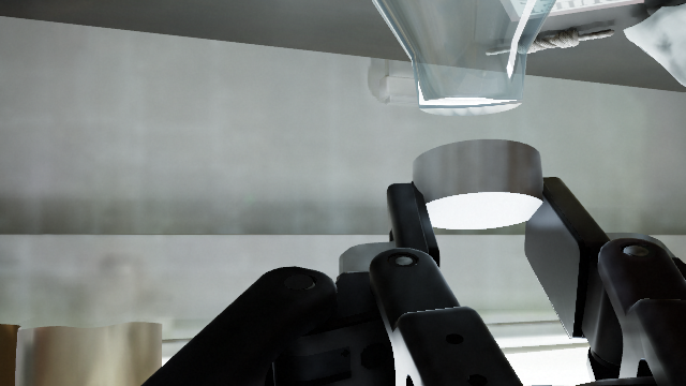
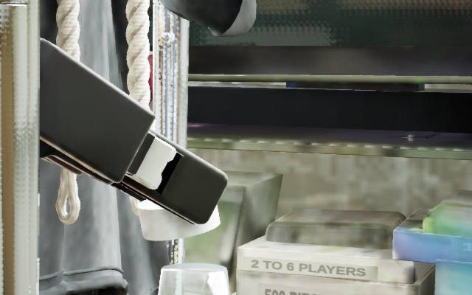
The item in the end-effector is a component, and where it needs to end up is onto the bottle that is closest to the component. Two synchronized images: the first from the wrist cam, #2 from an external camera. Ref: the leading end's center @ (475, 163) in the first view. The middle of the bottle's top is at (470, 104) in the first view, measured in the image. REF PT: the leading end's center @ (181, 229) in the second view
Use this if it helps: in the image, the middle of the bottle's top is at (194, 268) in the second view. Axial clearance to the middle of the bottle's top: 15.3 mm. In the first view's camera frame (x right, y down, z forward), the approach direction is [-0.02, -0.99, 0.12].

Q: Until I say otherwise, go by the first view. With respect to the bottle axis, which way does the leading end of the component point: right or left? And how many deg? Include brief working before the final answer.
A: Leading end at (475, 163)
10 mm back along its center line: (478, 204)
If it were straight, that would be at (476, 205)
The difference has a component of 1.5 px right
At about 4.41 px/mm, that's 1.5 / 4.41 = 0.3 mm
Its rear end leans asin(0.3 / 10) = 2° that way, so its leading end points left
Answer: Left, 2°
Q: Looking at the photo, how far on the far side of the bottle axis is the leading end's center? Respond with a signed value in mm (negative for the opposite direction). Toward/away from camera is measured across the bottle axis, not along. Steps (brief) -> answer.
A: The first view: leading end at (475, 163), bottle at (470, 104)
The second view: leading end at (181, 229), bottle at (194, 268)
Let g be the gap along the axis, d the offset away from the first view's camera, and s the offset to the right in the first view
s ≈ 0.6 mm
In the first view it looks 13.7 mm out along the axis: 0.97 g + 0.23 d = 13.7
In the second view it looks -4.9 mm across the axis (right is positive): 0.86 d - 0.51 s = -4.9
Solving: g = 15.4 mm, d = -5.3 mm
Answer: -5.3
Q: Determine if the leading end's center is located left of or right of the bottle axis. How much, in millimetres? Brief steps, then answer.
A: Leading end at (475, 163), bottle at (470, 104)
Gap along the axis ≈ 15.3 mm
Pushed straight on, it lands at (472, 99)
Its miss has a component of 2.8 px right
Scale that way ≈ 4.24 px/mm
Offset = 2.8 / 4.24 = 0.7 mm
Answer: Right, 0.7 mm
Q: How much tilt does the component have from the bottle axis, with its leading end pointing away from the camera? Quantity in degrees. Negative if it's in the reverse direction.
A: 11
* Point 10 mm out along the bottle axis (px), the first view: (471, 144)
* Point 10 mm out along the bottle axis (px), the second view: (194, 242)
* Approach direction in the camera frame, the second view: [-0.01, 1.00, 0.10]
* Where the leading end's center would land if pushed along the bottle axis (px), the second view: (181, 269)
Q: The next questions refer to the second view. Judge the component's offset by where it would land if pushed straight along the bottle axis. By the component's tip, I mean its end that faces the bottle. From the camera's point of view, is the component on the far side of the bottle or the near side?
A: The near side
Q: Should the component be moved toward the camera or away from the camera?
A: away from the camera
